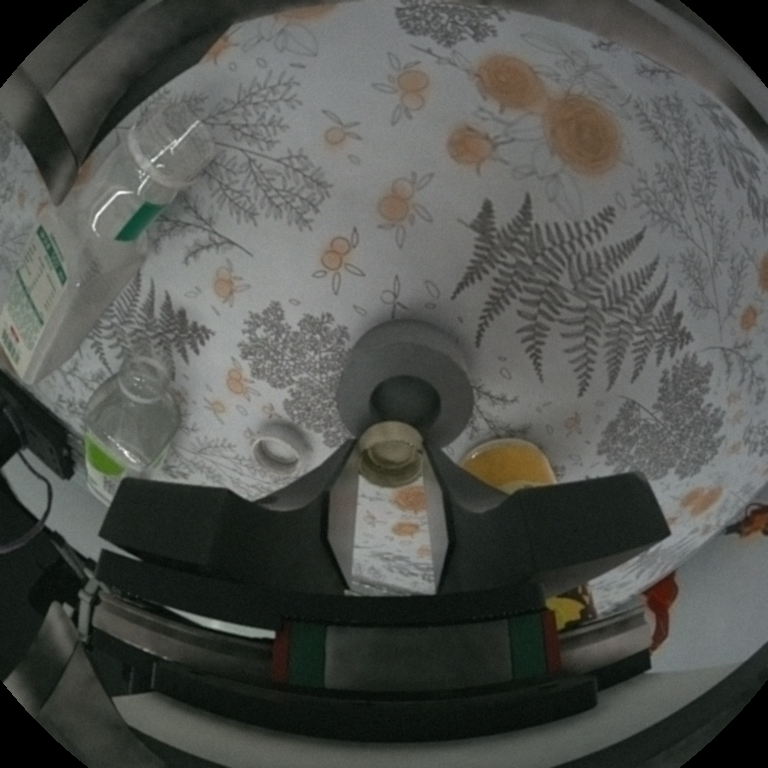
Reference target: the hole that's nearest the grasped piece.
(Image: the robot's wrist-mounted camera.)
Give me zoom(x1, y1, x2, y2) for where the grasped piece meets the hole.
zoom(290, 300, 490, 500)
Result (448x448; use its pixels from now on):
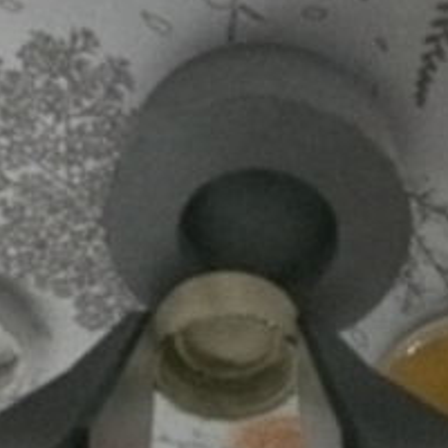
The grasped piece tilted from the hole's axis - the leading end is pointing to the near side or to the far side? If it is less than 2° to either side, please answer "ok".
ok
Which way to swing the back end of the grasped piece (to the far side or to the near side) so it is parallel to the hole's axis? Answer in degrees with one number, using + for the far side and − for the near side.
0
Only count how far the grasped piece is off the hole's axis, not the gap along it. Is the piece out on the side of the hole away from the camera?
Yes
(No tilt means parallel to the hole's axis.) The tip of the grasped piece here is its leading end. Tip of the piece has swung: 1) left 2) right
1
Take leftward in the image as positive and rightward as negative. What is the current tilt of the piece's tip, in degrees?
3°
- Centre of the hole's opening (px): (257, 239)
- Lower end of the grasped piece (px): (227, 328)
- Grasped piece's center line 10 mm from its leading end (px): (227, 361)
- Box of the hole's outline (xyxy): [176, 168, 338, 302]
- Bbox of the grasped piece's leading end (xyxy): [155, 270, 299, 378]
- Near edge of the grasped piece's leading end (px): (231, 270)
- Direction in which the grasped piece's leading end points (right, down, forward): [0.03, -0.51, 0.86]
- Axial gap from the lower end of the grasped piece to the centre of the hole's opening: 5.5 mm
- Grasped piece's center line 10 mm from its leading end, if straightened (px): (224, 361)
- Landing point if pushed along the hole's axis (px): (229, 311)
